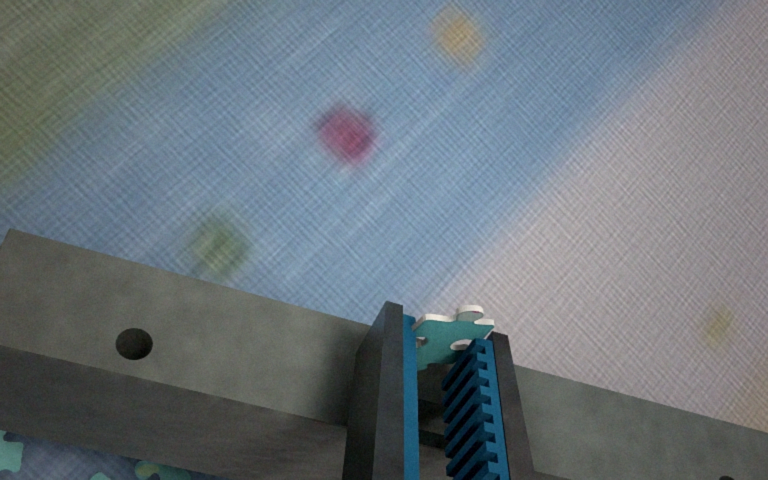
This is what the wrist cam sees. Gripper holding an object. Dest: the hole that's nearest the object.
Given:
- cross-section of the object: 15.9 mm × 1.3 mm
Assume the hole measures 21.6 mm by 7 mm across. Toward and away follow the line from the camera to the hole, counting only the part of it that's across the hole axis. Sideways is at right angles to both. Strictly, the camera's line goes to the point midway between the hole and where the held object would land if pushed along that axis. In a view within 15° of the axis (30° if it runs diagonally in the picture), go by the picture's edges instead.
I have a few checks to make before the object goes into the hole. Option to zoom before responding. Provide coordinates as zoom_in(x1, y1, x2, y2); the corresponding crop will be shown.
zoom_in(210, 80, 610, 480)
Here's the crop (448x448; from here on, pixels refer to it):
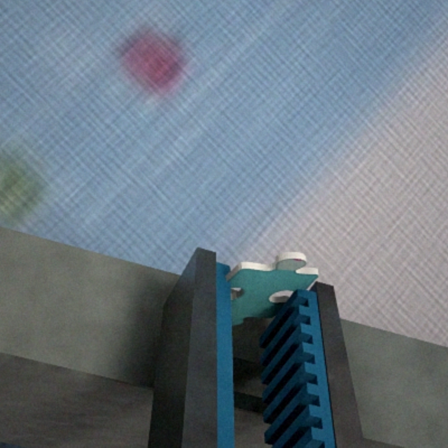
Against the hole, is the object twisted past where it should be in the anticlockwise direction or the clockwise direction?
anticlockwise
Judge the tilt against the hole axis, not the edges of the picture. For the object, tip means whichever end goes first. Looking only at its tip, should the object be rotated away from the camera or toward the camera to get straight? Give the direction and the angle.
Toward the camera, 2°
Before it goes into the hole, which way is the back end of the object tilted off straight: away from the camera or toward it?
The back end is tilted 2° toward the camera.
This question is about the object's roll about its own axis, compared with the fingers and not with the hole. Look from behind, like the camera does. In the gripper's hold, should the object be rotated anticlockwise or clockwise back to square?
It should be rotated clockwise by 12 degrees.
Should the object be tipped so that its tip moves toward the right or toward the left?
Its tip should move toward the right.
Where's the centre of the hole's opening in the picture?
(281, 385)
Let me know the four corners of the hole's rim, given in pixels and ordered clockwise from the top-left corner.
(231, 356), (331, 381), (332, 414), (229, 389)
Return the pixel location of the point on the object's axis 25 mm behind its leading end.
(283, 266)
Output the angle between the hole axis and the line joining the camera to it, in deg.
35 degrees
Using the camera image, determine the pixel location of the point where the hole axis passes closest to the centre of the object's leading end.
(290, 378)
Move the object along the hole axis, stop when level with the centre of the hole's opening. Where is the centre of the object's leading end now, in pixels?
(218, 330)
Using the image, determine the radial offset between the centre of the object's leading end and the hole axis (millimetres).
16.0 mm
